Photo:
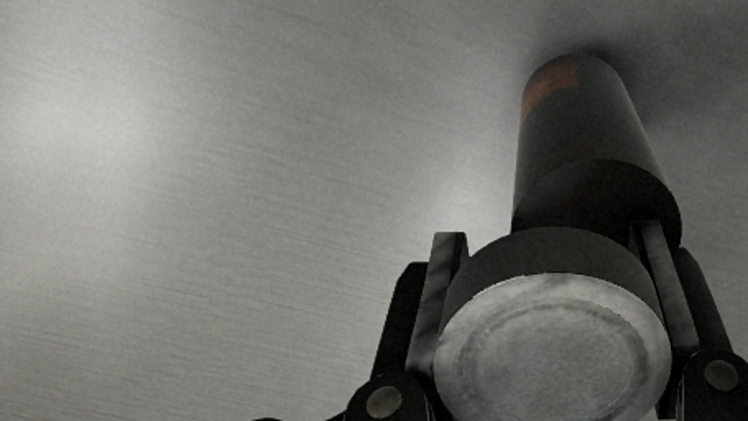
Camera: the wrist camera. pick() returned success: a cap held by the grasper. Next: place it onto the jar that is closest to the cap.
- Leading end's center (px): (551, 315)
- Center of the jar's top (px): (596, 236)
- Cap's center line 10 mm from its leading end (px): (553, 357)
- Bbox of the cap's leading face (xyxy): [444, 227, 657, 390]
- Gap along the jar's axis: 25.2 mm
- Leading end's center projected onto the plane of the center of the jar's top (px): (549, 238)

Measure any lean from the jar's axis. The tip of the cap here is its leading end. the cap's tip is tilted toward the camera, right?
yes

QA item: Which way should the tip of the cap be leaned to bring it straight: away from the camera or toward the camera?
The tip should be leaned 3° away from the camera.
